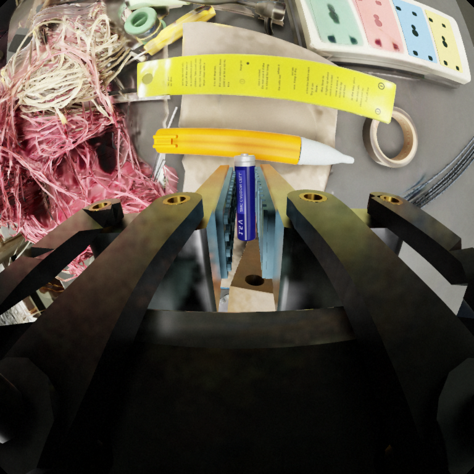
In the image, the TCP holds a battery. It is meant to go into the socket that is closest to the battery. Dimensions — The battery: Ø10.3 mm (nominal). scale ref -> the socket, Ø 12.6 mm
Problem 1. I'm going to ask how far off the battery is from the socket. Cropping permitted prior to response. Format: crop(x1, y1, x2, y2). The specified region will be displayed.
crop(160, 160, 350, 350)
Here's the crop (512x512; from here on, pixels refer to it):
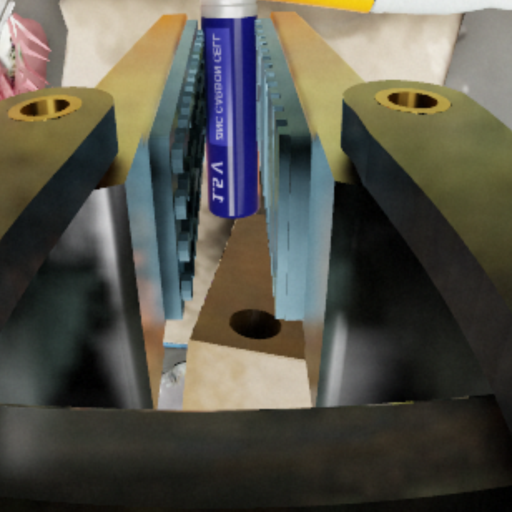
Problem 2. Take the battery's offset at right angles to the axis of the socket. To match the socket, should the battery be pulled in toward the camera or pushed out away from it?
Pushed out
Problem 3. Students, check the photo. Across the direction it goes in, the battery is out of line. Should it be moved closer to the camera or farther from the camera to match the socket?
Farther
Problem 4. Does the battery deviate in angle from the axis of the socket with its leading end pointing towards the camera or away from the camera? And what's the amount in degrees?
1.0° away
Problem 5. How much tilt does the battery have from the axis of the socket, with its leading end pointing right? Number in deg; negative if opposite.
7.0
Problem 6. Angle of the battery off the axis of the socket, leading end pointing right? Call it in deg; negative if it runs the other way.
7.0
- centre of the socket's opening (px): (255, 323)
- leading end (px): (233, 209)
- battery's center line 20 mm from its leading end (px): (231, 112)
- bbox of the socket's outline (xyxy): [229, 309, 281, 339]
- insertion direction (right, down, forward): [-0.09, 0.91, 0.40]
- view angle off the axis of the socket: 56.3°
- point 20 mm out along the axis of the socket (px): (266, 249)
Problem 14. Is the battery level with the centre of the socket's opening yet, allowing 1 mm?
no
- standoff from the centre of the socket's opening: 32.2 mm
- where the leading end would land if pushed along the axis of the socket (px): (218, 340)
